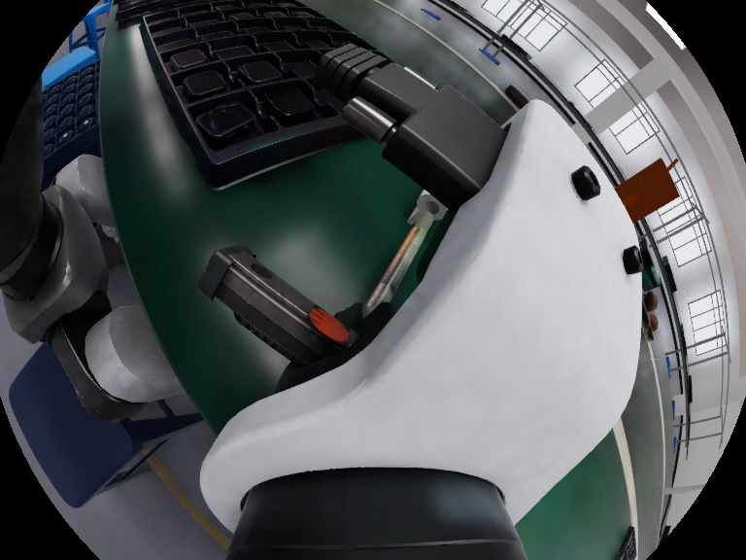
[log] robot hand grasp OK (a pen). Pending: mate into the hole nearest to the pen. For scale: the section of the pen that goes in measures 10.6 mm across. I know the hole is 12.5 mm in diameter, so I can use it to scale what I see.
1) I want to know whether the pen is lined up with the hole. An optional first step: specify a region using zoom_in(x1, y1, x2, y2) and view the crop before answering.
zoom_in(380, 160, 480, 260)
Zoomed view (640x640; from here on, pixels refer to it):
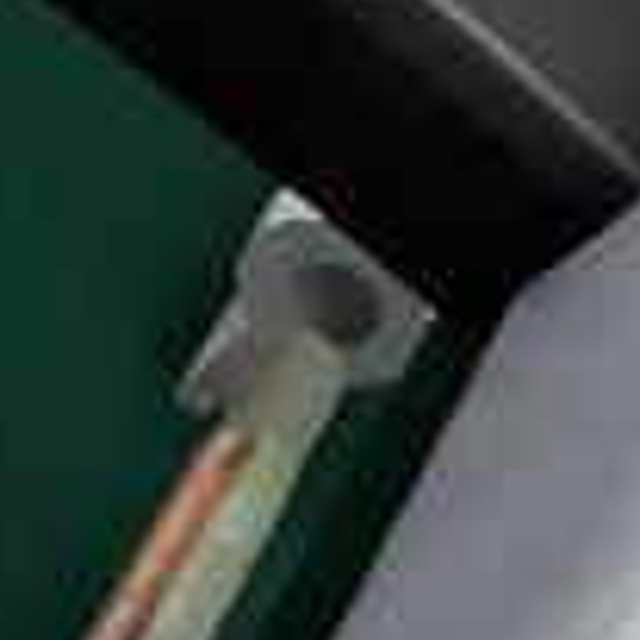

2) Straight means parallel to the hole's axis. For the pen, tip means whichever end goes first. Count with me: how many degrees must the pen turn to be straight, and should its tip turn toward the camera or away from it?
5 degrees, away from the camera.

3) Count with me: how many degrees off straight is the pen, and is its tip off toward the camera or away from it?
5 degrees, toward the camera.

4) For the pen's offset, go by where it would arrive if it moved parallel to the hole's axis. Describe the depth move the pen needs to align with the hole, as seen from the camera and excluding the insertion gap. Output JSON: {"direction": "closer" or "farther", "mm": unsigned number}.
{"direction": "farther", "mm": 7.1}

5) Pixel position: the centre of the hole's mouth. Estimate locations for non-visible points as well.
(331, 304)

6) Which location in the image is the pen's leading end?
(308, 358)

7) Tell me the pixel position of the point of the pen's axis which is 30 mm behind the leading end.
(199, 550)

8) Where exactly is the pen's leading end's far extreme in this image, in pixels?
(293, 384)

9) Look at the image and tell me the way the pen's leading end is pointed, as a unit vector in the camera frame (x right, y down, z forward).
[0.48, -0.77, 0.43]

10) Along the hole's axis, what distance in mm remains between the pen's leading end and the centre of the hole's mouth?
18.4 mm

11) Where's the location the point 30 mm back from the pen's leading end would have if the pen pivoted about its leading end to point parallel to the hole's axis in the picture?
(209, 538)

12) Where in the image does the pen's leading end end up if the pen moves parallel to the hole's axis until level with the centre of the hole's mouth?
(357, 266)
